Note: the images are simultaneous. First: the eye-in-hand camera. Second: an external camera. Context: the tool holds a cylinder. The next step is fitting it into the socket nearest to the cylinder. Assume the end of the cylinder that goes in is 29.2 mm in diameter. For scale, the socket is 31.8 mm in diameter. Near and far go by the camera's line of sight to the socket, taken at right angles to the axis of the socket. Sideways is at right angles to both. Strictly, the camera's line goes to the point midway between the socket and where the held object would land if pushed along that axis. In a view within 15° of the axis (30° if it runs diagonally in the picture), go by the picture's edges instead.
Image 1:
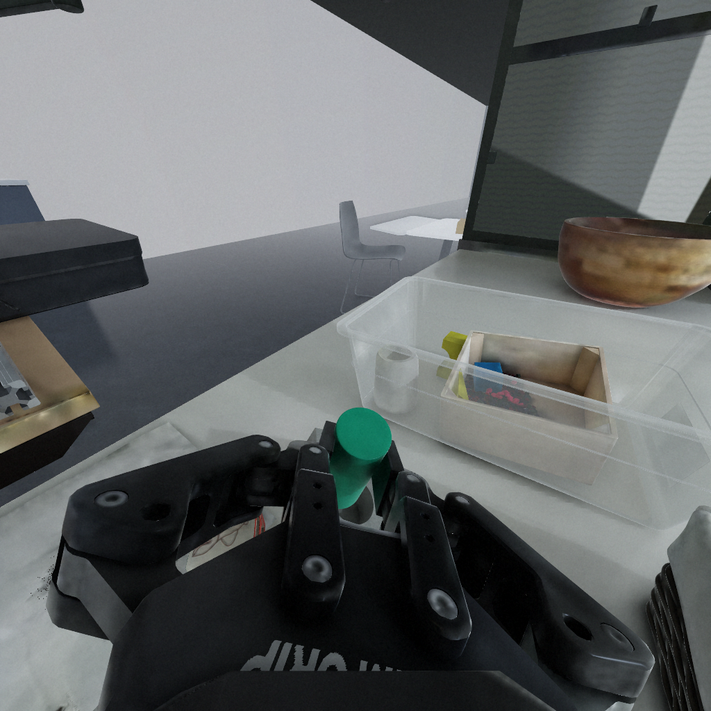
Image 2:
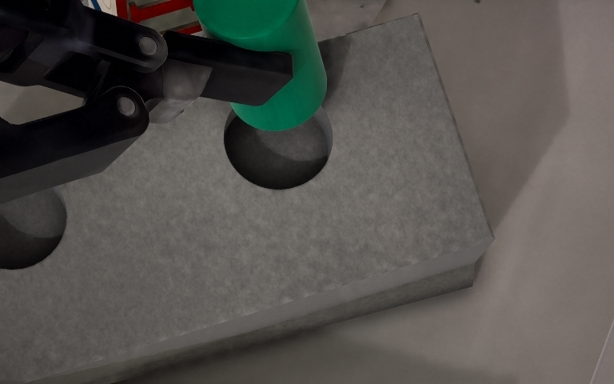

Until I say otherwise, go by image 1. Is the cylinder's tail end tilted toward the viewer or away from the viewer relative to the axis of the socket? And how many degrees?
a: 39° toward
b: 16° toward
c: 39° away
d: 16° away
b
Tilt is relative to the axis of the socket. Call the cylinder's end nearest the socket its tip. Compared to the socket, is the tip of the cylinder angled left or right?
Right.
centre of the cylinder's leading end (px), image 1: [338, 484]
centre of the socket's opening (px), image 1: [352, 498]
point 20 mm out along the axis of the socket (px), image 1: [367, 481]
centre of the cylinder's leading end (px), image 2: [277, 86]
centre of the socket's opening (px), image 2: [278, 137]
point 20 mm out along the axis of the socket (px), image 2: [282, 121]
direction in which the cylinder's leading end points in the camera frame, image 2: [0.14, 0.37, 0.92]
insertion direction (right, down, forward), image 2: [-0.07, 0.19, 0.98]
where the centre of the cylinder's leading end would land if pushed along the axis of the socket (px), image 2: [276, 92]
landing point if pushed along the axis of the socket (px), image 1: [333, 490]
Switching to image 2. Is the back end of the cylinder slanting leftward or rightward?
It slants leftward.
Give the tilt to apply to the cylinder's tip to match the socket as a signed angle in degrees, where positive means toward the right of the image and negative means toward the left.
-12°
